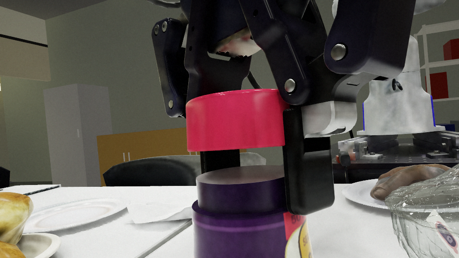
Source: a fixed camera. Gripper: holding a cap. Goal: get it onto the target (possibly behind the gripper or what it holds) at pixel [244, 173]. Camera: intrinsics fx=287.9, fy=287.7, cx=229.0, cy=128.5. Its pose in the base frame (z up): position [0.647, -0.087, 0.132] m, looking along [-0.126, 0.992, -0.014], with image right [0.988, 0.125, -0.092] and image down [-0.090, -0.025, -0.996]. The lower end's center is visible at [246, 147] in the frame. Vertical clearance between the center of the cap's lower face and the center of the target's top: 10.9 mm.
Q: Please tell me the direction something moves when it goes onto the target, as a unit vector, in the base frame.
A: [0.00, 0.00, -1.00]
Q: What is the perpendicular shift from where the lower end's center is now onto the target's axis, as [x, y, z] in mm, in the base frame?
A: [-1.9, 0.1, 0.0]
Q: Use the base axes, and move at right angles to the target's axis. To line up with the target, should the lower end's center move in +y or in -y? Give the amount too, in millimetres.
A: Can't tell exactly from this view: somewhere between 4.0 mm -y and 6.0 mm +y. I'd look again from closer, or from another side.
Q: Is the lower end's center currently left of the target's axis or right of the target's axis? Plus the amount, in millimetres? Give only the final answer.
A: 1.9 mm right
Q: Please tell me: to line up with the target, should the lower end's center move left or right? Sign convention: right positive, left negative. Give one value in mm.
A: -1.9
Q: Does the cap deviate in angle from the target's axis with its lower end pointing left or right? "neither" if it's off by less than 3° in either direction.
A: neither
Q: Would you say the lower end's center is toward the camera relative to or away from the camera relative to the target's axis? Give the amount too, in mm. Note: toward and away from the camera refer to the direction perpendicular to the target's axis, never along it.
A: Hard to tell from this view: probably between 9.0 mm toward and 3.0 mm away. A closer look or another angle would help.
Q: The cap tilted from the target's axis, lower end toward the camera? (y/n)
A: Yes
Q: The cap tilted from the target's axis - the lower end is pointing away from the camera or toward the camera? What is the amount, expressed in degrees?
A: 4° toward
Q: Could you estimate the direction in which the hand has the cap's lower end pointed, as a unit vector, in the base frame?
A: [-0.02, -0.07, -1.00]
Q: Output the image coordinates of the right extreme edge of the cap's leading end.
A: [306, 143]
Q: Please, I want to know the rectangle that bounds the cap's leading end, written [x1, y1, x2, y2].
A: [187, 143, 307, 151]
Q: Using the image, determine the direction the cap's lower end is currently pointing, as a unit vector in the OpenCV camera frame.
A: [0.07, 1.00, -0.06]
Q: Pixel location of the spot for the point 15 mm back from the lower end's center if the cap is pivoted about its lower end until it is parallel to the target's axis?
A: [243, 112]
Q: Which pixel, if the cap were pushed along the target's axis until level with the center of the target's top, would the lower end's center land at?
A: [249, 172]
